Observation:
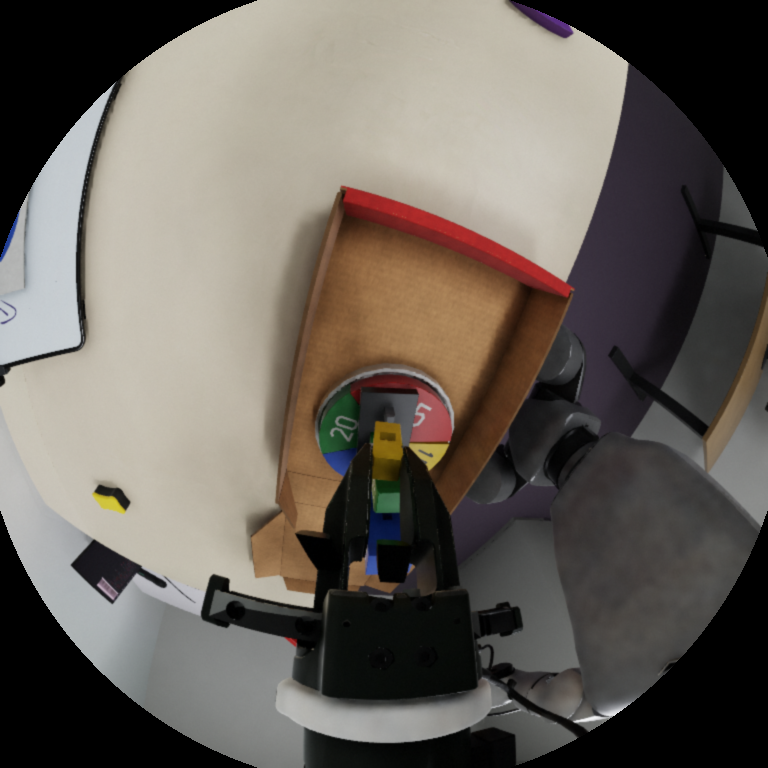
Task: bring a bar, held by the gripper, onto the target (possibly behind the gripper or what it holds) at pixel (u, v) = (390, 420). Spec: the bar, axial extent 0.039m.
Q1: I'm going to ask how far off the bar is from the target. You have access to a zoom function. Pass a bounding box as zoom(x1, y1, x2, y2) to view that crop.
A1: zoom(340, 390, 440, 490)
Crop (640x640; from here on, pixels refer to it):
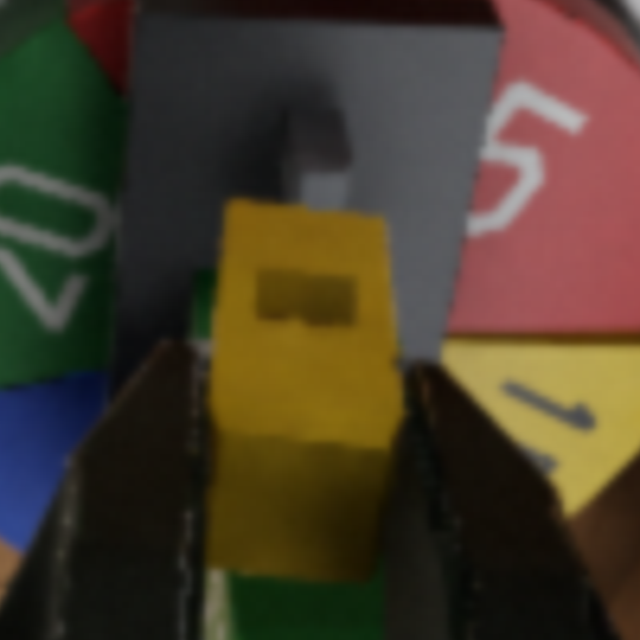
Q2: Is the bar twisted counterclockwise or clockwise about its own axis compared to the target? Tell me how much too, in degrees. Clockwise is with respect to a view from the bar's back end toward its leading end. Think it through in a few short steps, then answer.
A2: Across its leading end, its midline runs from (219, 267) to (373, 285)
Matched to the target, that would run from (219, 269) to (373, 283)
So it's rolled about 2° clockwise
So: 2° clockwise
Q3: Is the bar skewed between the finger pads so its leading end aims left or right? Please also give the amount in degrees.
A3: 3° right
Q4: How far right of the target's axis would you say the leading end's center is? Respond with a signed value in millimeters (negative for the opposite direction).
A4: -4.0
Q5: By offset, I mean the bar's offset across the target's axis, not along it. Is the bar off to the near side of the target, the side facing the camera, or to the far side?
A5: near
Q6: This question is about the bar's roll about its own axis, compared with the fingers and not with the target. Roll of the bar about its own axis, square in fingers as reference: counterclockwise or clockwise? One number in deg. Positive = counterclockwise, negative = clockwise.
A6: -1
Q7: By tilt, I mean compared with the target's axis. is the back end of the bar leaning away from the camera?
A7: no
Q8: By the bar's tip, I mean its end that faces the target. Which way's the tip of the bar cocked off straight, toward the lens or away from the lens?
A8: Away
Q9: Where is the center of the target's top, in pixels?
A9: (322, 193)
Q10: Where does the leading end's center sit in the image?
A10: (296, 277)
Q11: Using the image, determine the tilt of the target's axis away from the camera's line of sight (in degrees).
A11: 35
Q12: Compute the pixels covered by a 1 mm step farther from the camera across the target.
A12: 7.8
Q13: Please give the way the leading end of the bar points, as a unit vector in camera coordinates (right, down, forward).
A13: [0.01, -0.26, 0.96]
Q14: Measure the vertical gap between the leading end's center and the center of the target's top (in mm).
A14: 24.2
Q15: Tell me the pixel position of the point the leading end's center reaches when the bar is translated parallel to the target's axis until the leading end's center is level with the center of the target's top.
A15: (271, 133)
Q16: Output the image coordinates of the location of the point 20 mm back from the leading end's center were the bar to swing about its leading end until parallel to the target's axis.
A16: (322, 424)
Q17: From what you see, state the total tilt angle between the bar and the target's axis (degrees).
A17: 14
